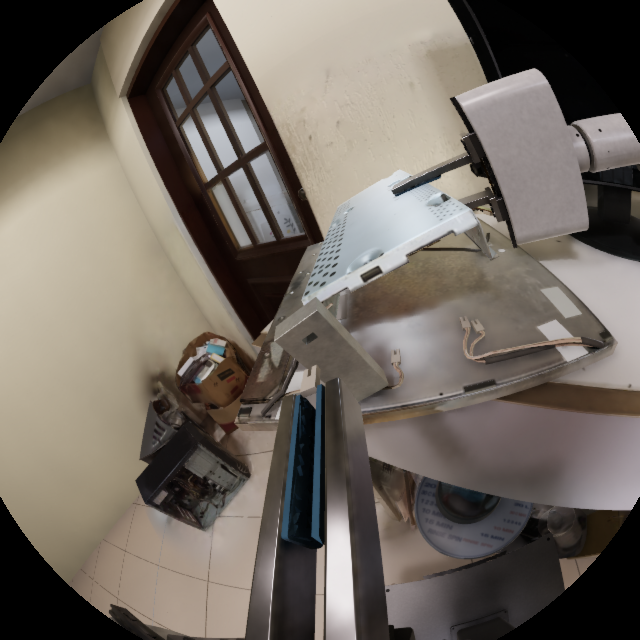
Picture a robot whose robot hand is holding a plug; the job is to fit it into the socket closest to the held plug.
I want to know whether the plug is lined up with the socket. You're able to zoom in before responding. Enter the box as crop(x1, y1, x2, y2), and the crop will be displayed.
crop(240, 290, 390, 440)
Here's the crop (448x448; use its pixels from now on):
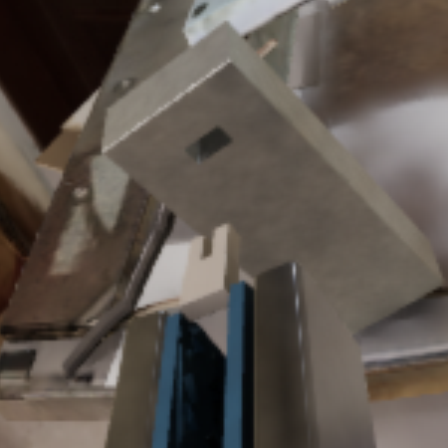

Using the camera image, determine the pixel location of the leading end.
(215, 239)

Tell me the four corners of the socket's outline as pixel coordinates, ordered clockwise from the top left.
(183, 149), (218, 125), (233, 140), (199, 164)

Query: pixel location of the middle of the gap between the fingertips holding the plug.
(245, 339)

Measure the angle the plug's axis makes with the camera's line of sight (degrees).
38°

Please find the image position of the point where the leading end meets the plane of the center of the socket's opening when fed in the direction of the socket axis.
(208, 118)

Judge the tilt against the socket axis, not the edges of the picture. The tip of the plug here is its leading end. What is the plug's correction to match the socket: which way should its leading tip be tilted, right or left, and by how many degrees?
Left, 6 degrees

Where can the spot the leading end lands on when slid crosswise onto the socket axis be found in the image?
(215, 267)

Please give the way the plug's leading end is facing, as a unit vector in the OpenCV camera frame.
[0.05, -0.44, 0.90]

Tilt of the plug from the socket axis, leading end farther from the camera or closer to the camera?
Farther

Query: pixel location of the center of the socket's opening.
(208, 145)

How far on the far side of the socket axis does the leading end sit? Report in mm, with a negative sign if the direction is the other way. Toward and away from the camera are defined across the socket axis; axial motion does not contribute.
-5.4

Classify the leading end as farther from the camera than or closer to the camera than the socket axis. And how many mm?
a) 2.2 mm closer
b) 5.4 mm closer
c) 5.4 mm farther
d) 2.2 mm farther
b

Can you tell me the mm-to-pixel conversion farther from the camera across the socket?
4.8

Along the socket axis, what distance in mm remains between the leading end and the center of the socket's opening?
28.0 mm
